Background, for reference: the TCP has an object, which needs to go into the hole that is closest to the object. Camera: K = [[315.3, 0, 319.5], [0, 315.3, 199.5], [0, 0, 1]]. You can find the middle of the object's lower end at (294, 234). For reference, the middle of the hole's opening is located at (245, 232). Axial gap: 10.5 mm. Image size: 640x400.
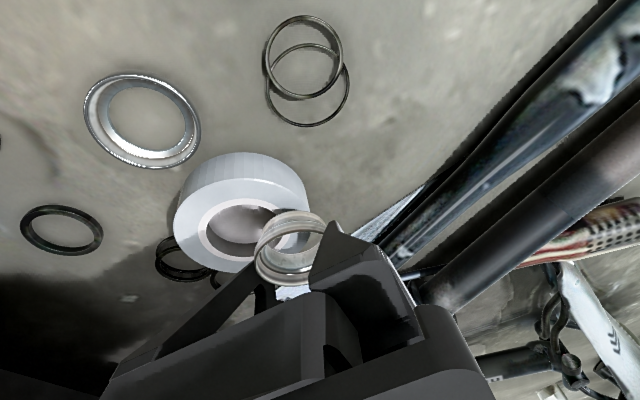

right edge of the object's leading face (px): (326, 231)
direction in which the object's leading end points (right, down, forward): [-0.17, -0.64, 0.75]
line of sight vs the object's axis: 47°
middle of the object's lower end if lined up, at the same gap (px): (245, 247)
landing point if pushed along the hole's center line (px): (292, 220)
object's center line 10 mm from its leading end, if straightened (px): (296, 249)
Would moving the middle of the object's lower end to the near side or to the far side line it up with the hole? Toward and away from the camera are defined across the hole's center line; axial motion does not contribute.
far side
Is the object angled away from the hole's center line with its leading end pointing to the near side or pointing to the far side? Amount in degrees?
0°
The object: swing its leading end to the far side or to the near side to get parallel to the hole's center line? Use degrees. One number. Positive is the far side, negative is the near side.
0
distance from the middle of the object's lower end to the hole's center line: 26.1 mm
